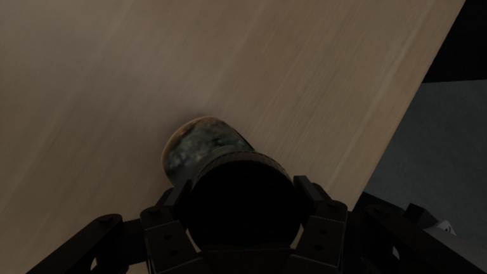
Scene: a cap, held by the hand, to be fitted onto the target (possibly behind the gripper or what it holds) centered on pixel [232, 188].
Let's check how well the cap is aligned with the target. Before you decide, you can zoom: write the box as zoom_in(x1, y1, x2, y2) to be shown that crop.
zoom_in(140, 94, 320, 274)
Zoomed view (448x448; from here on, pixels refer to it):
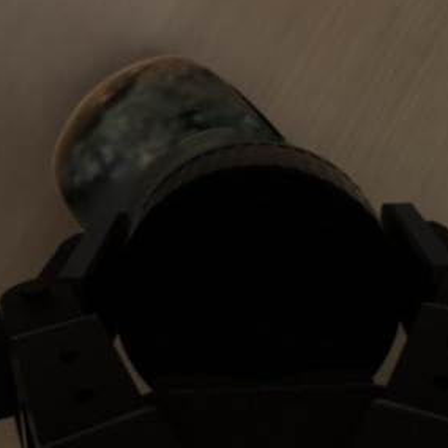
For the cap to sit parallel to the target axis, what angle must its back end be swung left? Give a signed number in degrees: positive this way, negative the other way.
-20
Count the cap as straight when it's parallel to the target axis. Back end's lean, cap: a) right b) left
b
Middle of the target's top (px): (230, 235)
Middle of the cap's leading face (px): (257, 264)
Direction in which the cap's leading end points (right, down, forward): [-0.02, -0.18, 0.98]
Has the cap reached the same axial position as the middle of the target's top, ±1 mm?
No
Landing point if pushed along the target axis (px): (229, 234)
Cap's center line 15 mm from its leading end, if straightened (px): (280, 290)
